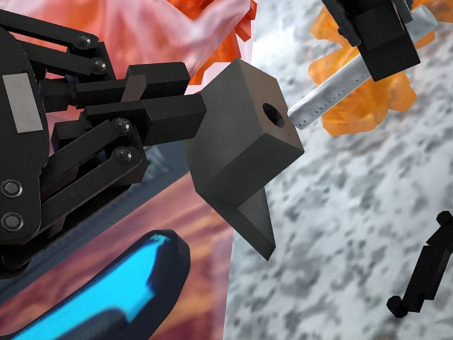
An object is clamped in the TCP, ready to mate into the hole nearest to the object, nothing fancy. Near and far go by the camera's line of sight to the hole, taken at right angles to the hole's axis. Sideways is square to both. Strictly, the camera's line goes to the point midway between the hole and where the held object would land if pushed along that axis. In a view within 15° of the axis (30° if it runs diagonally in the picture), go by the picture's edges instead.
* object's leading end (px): (295, 120)
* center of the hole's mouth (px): (273, 115)
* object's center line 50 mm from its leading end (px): (417, 24)
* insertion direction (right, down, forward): [-0.68, 0.58, 0.46]
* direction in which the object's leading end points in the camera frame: [-0.70, 0.55, 0.45]
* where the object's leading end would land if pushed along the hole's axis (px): (284, 129)
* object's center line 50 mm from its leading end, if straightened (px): (414, 20)
